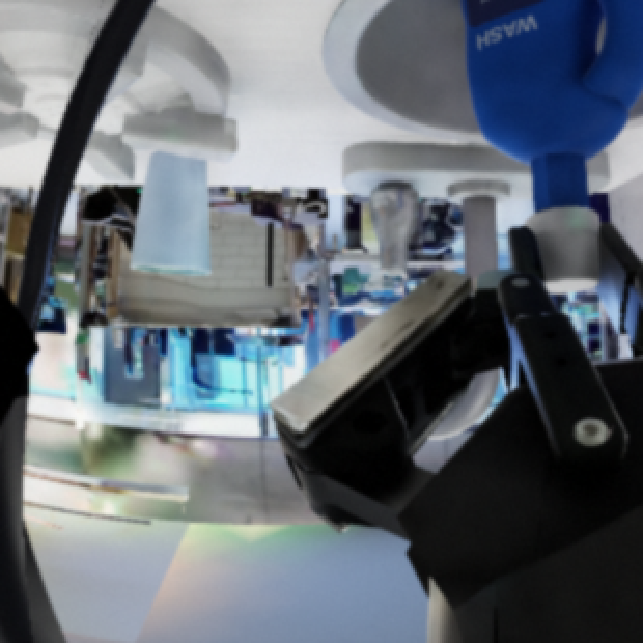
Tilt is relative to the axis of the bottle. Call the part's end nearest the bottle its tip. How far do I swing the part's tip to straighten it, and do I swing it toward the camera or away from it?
10°, toward the camera

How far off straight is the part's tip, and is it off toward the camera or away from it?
10°, away from the camera

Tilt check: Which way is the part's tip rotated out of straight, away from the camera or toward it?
The tip is rotated 10° away from the camera.
